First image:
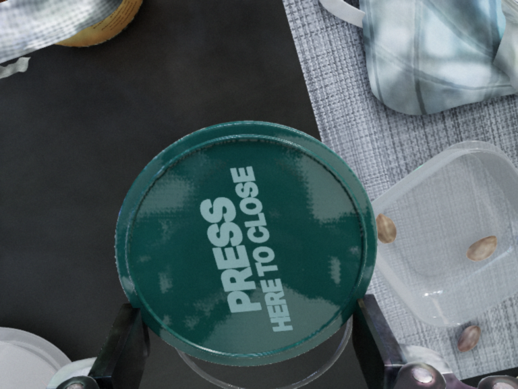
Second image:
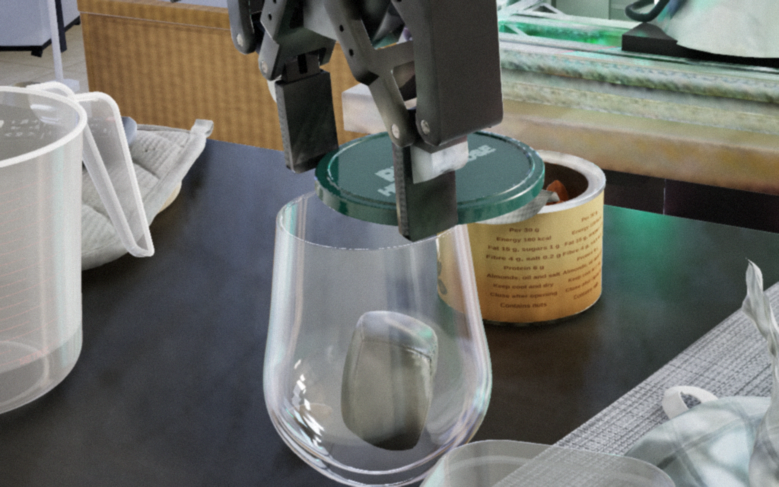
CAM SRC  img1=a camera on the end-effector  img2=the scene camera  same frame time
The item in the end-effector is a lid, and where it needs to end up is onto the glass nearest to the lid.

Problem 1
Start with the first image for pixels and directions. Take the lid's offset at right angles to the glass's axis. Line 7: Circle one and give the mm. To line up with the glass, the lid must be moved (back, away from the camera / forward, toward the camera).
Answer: Back, away from the camera, 29 mm
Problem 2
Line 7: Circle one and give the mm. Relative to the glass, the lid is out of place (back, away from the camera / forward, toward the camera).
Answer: Forward, toward the camera, 29 mm
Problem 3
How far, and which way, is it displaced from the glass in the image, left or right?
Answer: 6 mm left
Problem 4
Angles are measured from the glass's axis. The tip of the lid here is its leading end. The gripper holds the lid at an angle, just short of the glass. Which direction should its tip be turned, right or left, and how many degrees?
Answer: Right, 2 degrees
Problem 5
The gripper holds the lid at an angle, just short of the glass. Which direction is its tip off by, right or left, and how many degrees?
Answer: Left, 2 degrees
